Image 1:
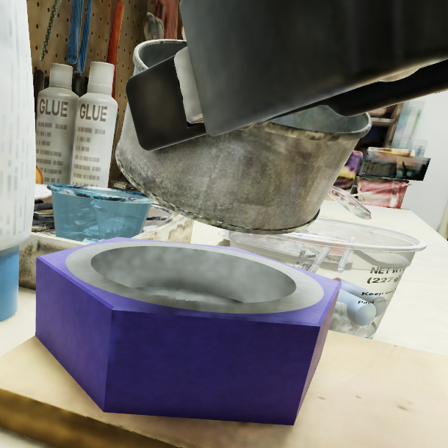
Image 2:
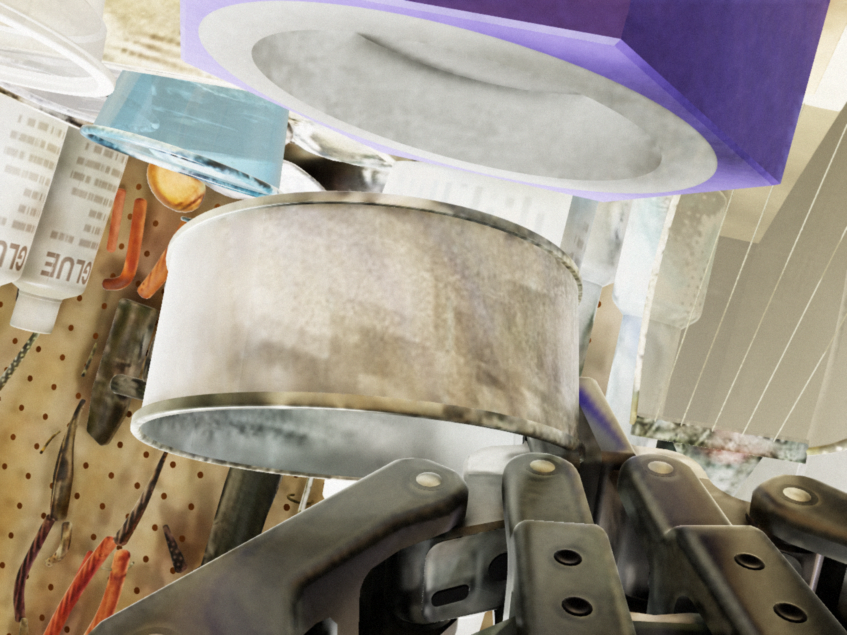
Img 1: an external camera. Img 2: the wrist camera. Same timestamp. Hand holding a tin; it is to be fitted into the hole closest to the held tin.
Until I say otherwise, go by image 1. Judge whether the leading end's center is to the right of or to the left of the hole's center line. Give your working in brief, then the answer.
Leading end at (217, 176), hole at (191, 269)
Gap along the axis ≈ 37.9 mm
Pushed straight in, it lands at (202, 267)
Its miss has a component of 11.1 px to the right
Scale that way ≈ 2.35 px/mm
Offset = 11.1 / 2.35 = 4.7 mm
Answer: right
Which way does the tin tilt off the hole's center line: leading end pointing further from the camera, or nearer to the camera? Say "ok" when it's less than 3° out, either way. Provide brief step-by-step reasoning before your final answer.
If it were straight, the tin would be seen about 87° from end-on
It's seen about 68° from end-on
Its tail end leans 87 - 68 = 19° nearer to the camera, so its leading end points further from the camera
Answer: further
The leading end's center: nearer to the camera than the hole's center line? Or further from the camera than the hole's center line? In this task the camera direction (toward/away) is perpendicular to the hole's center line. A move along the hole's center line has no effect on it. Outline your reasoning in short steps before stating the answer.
Image 1: leading end at (217, 176), hole at (191, 269)
Image 2: leading end at (377, 284), hole at (454, 118)
Let g be the gap along the axis, d the offset away from image 1's camera, and s the offset to the right in image 1
s ≈ 4.7 mm
In image 1 it looks 38.0 mm out along the axis: 0.97 g + 0.24 d = 38.0
In image 2 it looks -6.8 mm across the axis (right is positive): -0.84 d - 0.54 s = -6.8
Solving: g = 37.9 mm, d = 5.1 mm
Answer: further
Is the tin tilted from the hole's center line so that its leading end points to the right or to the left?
left
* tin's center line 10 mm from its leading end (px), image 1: (226, 151)
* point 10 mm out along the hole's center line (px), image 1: (194, 245)
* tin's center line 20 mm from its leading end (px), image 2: (368, 377)
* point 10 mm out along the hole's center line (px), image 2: (442, 164)
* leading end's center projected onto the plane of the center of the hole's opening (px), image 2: (423, 108)
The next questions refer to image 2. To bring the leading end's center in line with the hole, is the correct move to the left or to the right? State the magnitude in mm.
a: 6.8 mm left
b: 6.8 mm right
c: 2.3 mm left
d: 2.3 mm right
b
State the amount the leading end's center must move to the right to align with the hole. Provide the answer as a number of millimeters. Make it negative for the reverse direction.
6.8
